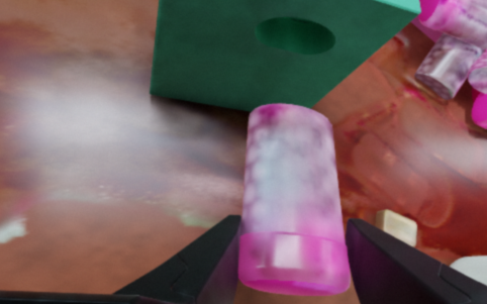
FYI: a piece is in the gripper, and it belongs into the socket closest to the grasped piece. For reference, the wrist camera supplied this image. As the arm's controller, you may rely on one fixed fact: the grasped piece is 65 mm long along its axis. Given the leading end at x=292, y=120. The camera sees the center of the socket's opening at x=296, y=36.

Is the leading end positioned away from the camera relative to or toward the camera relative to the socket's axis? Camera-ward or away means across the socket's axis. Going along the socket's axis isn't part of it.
Away
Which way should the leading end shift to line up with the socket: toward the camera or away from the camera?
Toward
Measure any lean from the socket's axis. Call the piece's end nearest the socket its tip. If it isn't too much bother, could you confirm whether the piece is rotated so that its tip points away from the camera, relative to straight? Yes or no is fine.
Yes
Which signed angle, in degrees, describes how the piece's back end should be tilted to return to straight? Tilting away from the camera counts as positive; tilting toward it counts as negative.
+12°
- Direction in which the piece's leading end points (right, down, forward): [0.04, -0.86, 0.51]
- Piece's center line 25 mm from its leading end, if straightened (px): x=293, y=180
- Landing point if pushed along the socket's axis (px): x=291, y=42
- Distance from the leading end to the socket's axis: 4.9 mm
